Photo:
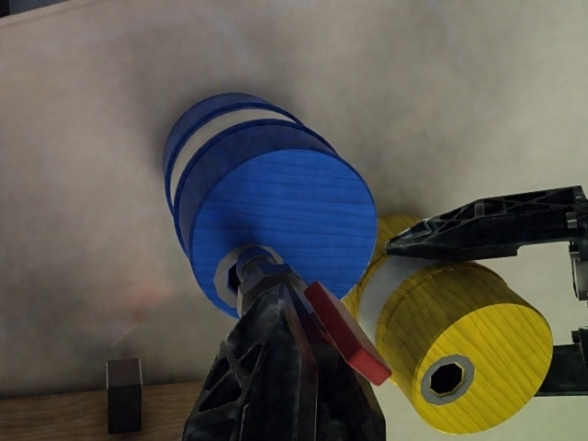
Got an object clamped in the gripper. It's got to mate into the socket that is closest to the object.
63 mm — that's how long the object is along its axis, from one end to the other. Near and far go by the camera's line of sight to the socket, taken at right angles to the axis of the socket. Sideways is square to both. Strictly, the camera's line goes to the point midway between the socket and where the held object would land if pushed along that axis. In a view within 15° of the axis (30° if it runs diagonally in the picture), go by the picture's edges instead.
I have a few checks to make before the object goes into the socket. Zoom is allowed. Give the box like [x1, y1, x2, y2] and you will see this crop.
[170, 190, 310, 330]
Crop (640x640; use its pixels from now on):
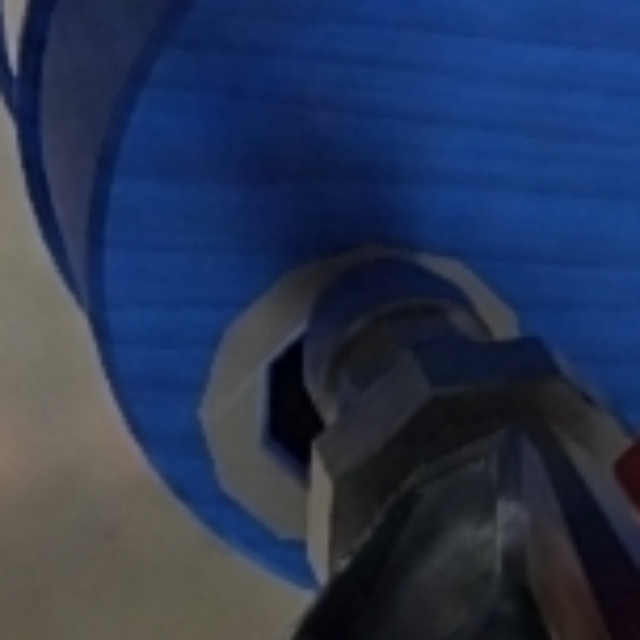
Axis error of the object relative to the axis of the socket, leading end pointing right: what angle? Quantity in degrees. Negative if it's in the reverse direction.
-1
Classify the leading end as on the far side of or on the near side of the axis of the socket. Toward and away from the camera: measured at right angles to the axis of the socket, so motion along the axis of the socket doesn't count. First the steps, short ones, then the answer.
Leading end at (376, 320), socket at (368, 400)
Gap along the axis ≈ 2.2 mm
Pushed straight in, it lands at (369, 306)
Its miss has a component of 83.5 px to the near side
Scale that way ≈ 13.2 px/mm
Offset = 83.5 / 13.2 = 6.3 mm
Final answer: near side
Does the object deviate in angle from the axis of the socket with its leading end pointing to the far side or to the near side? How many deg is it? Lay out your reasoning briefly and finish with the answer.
Leading end at (376, 320)
10 mm back along its center line: (420, 399)
If it were straight, that would be at (412, 387)
The difference has a component of 14.6 px to the far side
At about 13.95 px/mm, that's 14.6 / 13.95 = 1.0 mm
Its rear end leans asin(1.0 / 10) = 6° that way, so its leading end points to the near side
Final answer: 6° to the near side
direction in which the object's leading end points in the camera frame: [-0.33, -0.44, 0.84]
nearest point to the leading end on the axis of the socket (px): (375, 415)
